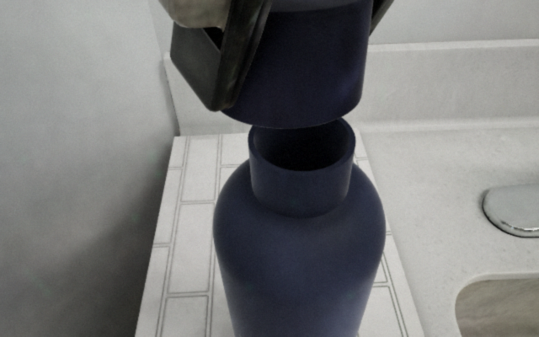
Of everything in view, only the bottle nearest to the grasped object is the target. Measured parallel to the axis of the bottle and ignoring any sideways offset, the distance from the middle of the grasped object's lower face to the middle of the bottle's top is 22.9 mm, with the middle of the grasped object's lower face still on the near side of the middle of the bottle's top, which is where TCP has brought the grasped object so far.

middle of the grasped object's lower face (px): (285,92)
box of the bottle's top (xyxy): [248, 105, 356, 175]
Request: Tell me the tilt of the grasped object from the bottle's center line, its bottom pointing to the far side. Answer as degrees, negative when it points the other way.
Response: -8.9
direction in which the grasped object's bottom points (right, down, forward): [0.03, 0.81, 0.59]
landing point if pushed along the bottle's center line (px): (285,151)
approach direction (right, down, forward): [0.03, 0.71, 0.71]
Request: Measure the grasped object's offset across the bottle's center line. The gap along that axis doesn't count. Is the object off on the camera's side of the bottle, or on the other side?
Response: the camera's side
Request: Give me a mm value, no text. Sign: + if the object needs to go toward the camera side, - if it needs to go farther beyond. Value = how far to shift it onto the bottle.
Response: -7.4
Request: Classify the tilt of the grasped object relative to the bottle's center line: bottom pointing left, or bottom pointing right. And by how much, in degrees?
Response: 0.4 degrees right
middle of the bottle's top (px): (301,137)
